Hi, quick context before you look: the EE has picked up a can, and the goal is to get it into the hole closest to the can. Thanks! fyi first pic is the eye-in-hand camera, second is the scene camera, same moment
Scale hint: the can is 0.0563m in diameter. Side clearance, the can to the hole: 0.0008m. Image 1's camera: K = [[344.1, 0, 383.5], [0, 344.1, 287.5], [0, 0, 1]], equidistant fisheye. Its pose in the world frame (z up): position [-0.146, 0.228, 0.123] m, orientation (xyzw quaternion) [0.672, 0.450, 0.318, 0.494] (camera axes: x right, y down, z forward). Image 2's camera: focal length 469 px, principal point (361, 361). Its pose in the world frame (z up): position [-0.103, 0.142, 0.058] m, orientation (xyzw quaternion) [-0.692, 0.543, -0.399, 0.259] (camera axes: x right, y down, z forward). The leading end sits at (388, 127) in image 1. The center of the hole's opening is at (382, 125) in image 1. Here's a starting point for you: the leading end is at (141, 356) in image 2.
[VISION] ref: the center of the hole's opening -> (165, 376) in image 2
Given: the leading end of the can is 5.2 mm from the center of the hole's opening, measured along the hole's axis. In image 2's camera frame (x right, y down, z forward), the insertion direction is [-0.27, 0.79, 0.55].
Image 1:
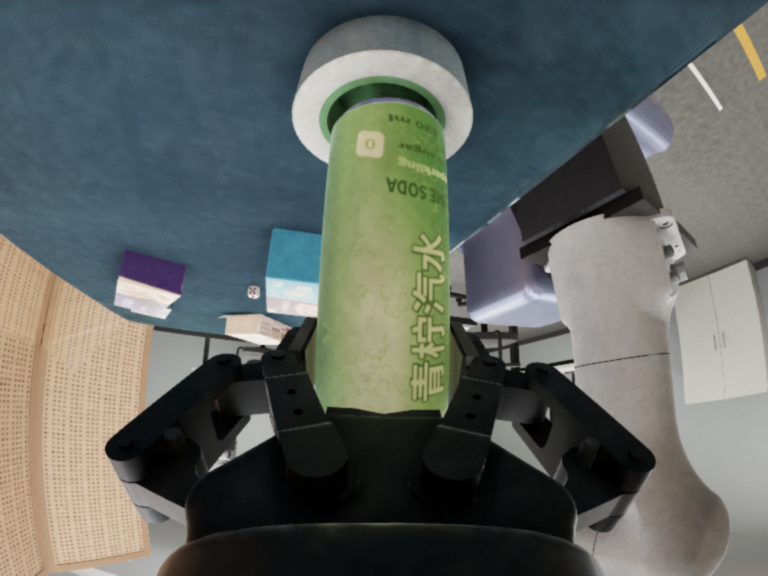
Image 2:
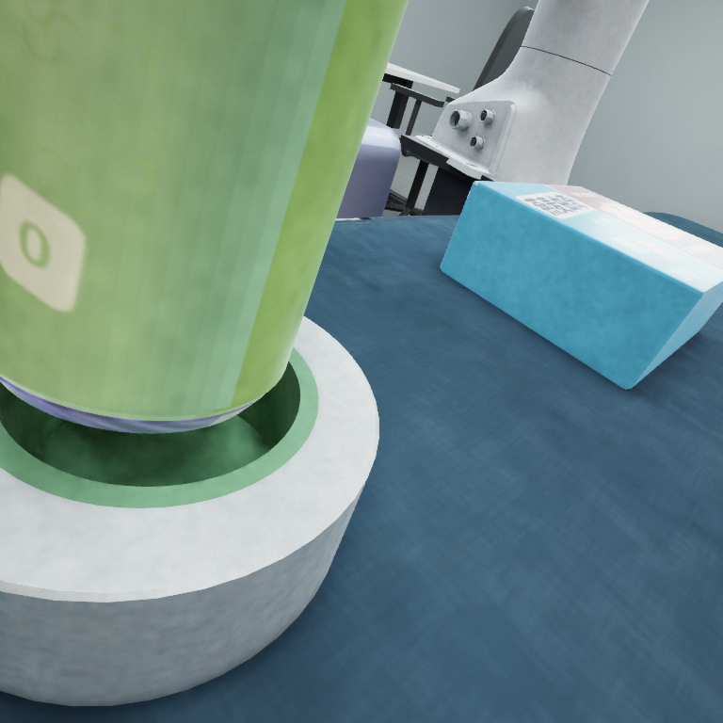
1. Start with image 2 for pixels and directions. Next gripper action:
Tilt the can's tail end 6.9° left and 5.8° towards the camera, pivoting on its leading end. Move the can 4.8 mm right. Then guide it straight in.
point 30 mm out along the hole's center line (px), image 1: (380, 168)
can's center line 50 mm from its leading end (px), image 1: (386, 217)
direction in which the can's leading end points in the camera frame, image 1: [0.02, -0.99, 0.16]
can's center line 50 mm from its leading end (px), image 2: (188, 88)
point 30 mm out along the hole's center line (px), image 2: (173, 245)
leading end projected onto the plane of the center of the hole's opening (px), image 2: (140, 376)
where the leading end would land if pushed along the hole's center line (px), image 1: (388, 120)

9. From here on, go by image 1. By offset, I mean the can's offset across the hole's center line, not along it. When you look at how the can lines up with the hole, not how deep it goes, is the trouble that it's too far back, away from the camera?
No

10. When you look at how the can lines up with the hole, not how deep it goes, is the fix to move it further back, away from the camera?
Yes

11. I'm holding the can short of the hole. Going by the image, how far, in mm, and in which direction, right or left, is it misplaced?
3.2 mm, right

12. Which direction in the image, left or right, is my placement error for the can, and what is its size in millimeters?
Right, 3.2 mm
